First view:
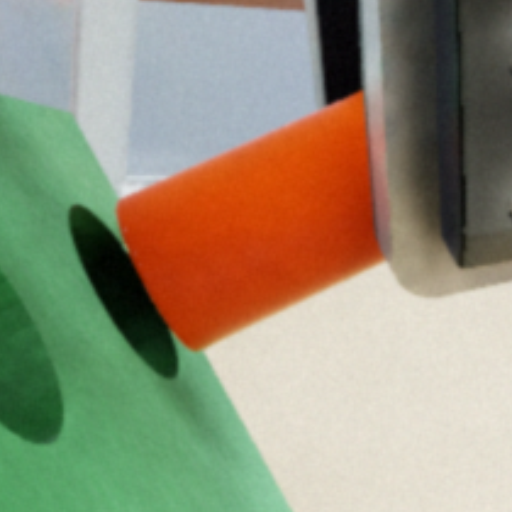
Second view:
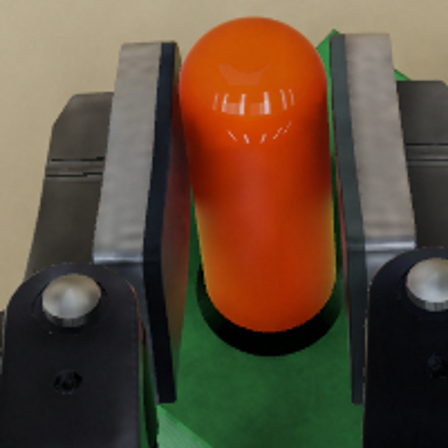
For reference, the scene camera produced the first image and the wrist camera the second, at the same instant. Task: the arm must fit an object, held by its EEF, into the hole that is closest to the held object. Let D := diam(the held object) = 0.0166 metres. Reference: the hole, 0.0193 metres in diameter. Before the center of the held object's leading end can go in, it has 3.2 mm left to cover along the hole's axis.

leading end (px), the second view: [270, 274]
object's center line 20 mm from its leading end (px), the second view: [262, 193]
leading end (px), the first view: [155, 277]
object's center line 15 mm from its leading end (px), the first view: [295, 212]
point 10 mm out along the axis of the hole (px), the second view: [269, 252]
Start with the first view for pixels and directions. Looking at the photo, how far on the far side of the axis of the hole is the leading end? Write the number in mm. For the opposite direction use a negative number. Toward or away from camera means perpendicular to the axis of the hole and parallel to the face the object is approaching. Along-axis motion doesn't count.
0.0
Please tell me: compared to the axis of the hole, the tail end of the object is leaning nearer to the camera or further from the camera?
further
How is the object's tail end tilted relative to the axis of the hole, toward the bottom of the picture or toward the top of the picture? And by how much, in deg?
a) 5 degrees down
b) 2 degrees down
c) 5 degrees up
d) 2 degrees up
b
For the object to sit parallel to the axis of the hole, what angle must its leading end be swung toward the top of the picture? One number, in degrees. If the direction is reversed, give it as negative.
-2
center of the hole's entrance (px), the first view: [125, 292]
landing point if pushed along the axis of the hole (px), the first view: [126, 292]
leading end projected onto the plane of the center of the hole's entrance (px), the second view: [270, 284]
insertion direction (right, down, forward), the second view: [0.03, 0.53, 0.85]
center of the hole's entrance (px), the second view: [270, 285]
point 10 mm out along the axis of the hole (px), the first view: [217, 245]
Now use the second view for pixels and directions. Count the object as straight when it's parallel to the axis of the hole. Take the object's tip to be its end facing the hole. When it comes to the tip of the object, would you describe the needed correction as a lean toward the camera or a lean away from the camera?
Away
